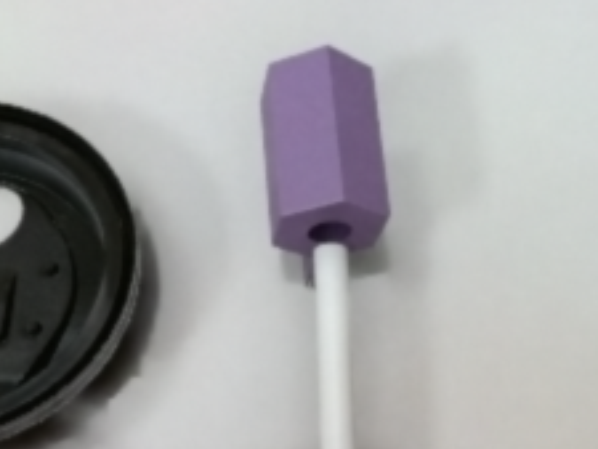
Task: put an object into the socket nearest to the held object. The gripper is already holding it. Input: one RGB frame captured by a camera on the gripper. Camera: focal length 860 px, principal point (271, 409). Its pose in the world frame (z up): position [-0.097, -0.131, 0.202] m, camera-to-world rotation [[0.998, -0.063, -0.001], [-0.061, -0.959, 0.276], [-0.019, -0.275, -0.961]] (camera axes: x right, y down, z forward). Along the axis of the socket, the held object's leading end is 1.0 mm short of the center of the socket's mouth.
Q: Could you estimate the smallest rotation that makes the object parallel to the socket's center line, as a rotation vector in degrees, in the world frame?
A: [1, 0, 4]

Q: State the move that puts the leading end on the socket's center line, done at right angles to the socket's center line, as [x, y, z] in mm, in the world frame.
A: [-0.5, 0.0, 7.2]

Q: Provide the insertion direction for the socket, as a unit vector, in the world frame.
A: [-0.01, 1.00, 0.00]

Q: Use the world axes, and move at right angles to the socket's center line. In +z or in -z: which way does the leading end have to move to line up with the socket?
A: +z

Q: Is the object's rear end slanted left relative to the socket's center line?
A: Yes

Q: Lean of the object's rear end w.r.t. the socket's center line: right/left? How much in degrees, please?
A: Left, 4 degrees

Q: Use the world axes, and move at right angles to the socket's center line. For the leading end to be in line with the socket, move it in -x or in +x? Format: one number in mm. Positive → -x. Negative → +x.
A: 0.5

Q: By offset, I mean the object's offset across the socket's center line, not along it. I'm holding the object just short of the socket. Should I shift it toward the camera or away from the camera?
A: I should shift it toward the camera.

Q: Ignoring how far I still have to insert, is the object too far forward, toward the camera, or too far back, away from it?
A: It's too far back.
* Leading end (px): (330, 251)
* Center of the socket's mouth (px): (329, 232)
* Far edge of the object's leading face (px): (331, 258)
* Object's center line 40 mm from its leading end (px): (334, 419)
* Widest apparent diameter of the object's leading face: 33 px
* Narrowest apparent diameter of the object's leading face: 15 px
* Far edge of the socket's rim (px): (330, 242)
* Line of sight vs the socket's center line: 63 degrees
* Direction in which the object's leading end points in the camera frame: [0.00, -0.96, 0.29]
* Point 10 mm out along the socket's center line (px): (333, 273)
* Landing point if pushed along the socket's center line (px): (330, 247)
